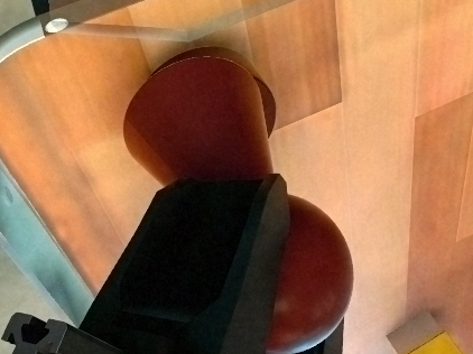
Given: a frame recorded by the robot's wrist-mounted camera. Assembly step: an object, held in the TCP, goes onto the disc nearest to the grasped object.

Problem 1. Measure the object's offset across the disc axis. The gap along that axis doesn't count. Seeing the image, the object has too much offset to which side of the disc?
The left
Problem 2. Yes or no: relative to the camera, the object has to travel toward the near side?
No
